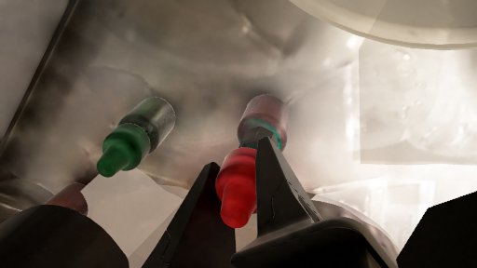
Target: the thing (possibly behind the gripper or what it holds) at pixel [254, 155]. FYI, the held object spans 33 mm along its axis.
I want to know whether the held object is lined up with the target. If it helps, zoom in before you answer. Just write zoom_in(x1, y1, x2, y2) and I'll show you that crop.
zoom_in(180, 100, 330, 250)
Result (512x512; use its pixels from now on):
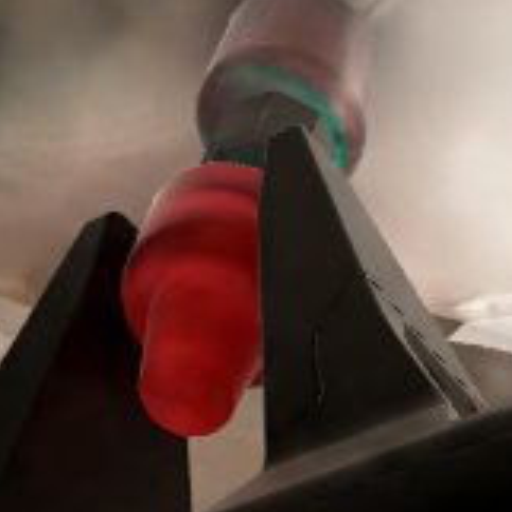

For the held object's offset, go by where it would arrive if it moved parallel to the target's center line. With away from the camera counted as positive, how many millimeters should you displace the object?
2.0 mm

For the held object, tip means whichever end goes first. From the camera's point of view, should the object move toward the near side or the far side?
Toward the far side.

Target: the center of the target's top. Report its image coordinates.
(256,190)

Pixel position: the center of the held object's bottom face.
(237,241)

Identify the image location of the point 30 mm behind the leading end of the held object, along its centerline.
(180,385)

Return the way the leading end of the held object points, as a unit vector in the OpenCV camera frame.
[0.21, -0.39, 0.90]

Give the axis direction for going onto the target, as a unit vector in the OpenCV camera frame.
[0.20, -0.39, 0.90]

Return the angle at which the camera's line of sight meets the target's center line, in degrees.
27.6°

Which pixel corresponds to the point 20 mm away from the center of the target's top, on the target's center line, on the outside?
(227,266)

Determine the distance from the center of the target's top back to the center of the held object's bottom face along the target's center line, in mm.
17.3 mm

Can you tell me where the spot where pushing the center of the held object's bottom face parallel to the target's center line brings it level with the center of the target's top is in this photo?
(261,178)

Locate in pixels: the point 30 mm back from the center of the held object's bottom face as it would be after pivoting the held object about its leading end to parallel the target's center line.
(182,383)
